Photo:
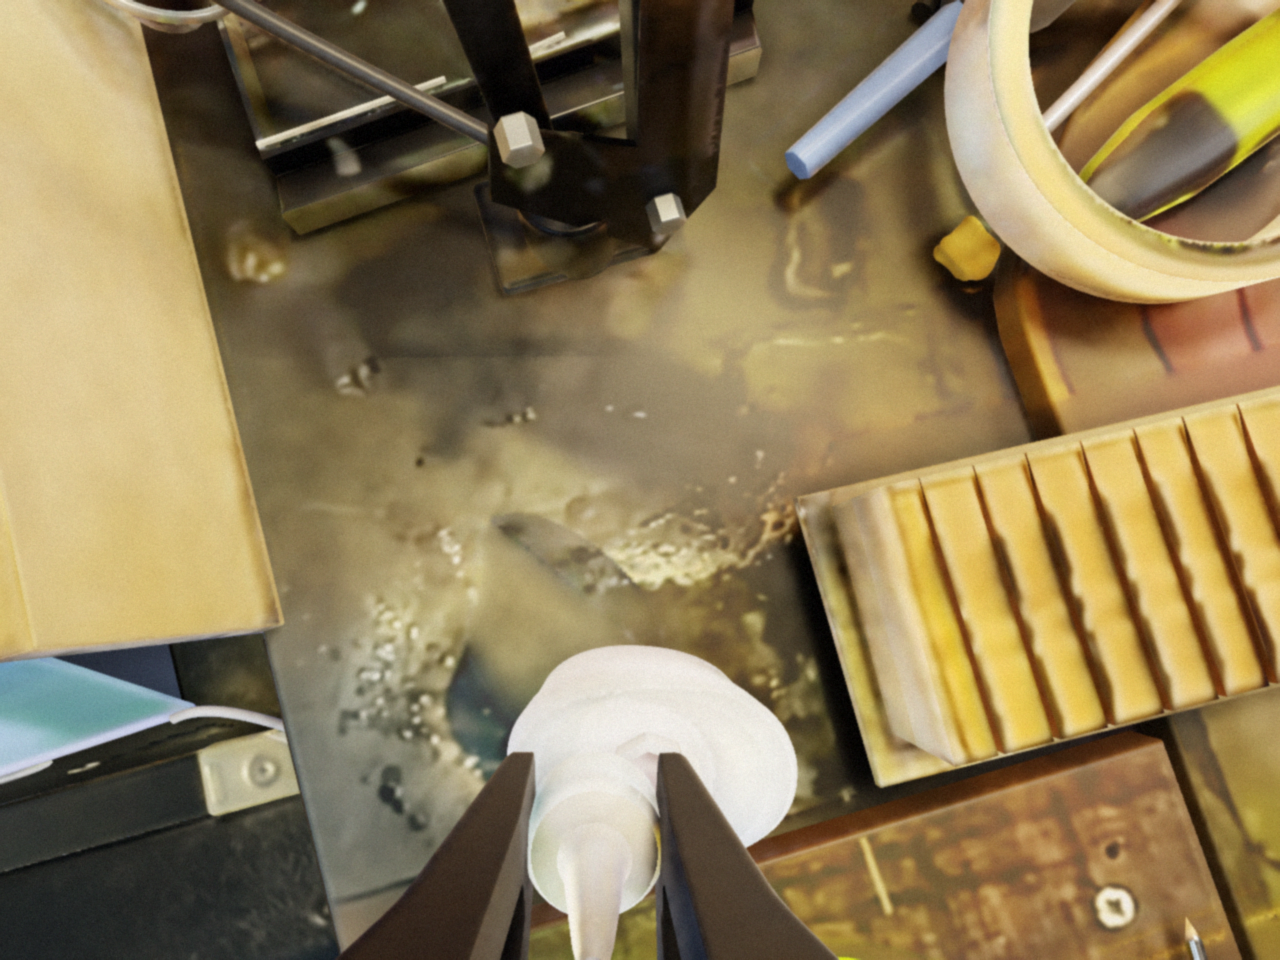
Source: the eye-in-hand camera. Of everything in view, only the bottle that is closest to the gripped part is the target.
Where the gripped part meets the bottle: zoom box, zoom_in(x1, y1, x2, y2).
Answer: zoom_in(440, 640, 760, 960)
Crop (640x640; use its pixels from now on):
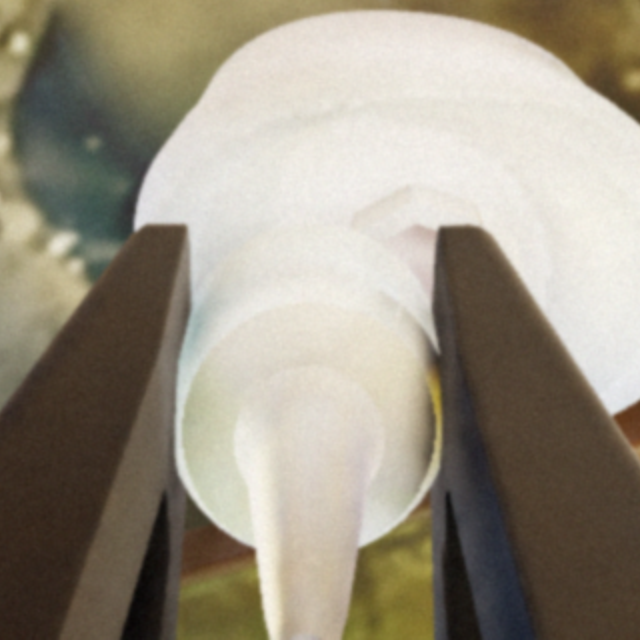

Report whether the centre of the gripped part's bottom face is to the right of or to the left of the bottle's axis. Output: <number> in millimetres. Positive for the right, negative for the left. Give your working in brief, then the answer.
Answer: Leading end at x=310, y=353, bottle at x=422, y=297
Gap along the axis ≈ 5.7 mm
Pushed straight on, it lands at x=313, y=331
Its miss has a component of 109.0 px to the left
Scale that way ≈ 14.97 px/mm
Offset = 109.0 / 14.97 = 7.3 mm
Final answer: -7.3

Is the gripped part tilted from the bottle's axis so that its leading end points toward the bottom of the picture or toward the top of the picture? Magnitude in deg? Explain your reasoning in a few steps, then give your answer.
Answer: Leading end at x=310, y=353
30 mm back along its center line: x=306, y=598
If it were straight, that would be at x=285, y=523
The difference has a component of 76.9 px toward the bottom of the picture
At about 22.92 px/mm, that's 76.9 / 22.92 = 3.4 mm
Its rear end leans asin(3.4 / 30) = 7° that way, so its leading end points toward the top of the picture
Final answer: Up, 7 degrees

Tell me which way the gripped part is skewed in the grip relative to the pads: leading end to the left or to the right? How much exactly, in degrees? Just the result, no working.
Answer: 0 degrees

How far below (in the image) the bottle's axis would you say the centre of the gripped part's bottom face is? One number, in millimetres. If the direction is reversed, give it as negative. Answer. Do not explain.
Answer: 2.2

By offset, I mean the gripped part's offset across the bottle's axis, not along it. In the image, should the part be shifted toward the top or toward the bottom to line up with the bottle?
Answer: Toward the top

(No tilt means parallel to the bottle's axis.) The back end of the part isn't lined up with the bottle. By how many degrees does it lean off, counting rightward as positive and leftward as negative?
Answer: +2°
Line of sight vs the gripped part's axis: 20 degrees
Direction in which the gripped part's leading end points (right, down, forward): [-0.04, 0.02, 1.00]
